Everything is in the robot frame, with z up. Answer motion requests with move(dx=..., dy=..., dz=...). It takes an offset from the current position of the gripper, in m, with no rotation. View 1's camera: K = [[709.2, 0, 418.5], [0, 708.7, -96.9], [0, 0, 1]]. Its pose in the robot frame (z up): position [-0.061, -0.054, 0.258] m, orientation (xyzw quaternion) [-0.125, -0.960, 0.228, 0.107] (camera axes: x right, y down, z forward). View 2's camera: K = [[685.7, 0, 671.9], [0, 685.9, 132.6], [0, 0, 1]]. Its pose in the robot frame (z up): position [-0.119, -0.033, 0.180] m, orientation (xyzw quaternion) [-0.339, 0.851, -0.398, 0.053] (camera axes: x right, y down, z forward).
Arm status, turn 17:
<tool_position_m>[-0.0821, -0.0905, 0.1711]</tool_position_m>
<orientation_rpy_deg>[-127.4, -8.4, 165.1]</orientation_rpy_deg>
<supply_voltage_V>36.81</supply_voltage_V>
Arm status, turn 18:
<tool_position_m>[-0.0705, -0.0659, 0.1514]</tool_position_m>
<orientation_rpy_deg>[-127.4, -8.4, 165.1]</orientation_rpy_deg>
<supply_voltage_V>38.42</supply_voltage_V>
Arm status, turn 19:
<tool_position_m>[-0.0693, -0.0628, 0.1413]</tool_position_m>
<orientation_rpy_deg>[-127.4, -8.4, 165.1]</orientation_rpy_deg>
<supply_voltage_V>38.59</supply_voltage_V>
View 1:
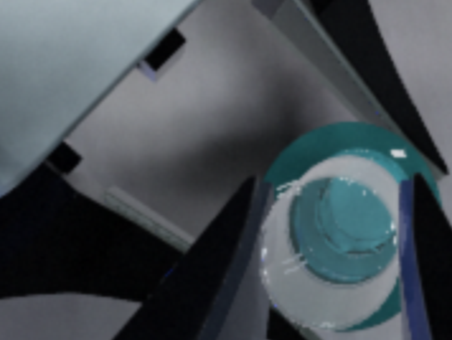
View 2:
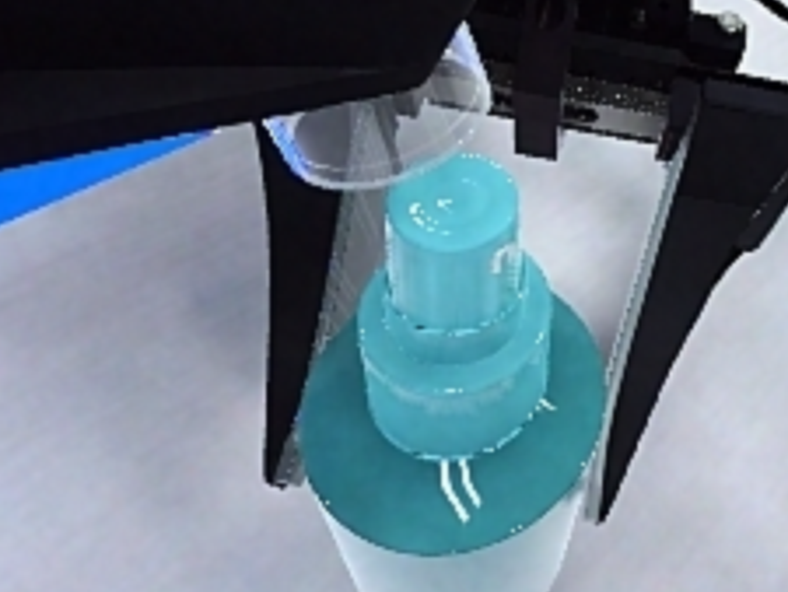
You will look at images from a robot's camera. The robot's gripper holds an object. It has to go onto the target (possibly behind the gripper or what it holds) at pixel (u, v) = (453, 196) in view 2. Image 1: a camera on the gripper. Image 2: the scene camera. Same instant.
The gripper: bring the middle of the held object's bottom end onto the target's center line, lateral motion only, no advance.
move(dx=-0.0055, dy=-0.0031, dz=0.0000)
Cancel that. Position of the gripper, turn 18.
[-0.0705, -0.0659, 0.1514]
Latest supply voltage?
38.59 V
